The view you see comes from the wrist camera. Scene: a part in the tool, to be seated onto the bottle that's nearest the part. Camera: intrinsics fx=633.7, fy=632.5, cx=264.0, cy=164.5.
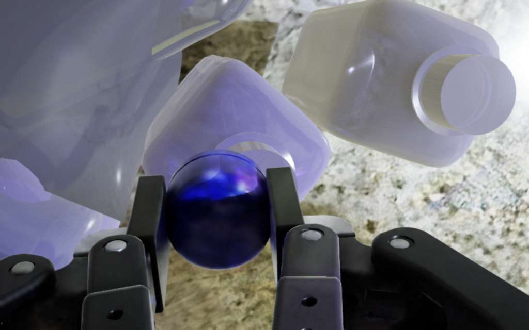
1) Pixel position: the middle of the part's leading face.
(219, 196)
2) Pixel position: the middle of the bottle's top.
(257, 189)
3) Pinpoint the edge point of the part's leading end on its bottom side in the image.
(219, 241)
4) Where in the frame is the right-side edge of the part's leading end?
(270, 196)
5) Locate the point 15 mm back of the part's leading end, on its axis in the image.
(219, 220)
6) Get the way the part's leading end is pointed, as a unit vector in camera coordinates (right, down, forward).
[-0.07, -0.40, 0.91]
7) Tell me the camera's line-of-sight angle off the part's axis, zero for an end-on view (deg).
27°
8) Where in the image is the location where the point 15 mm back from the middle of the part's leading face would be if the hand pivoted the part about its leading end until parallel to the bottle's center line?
(223, 209)
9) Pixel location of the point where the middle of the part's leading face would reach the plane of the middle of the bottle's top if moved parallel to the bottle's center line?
(216, 189)
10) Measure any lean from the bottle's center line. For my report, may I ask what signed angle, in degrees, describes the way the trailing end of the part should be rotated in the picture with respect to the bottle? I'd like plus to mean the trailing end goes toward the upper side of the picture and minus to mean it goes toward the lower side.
+13°
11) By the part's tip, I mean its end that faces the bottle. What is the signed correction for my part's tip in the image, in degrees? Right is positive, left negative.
-4°
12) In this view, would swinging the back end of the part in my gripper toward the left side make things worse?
Yes
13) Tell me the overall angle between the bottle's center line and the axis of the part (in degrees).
13°
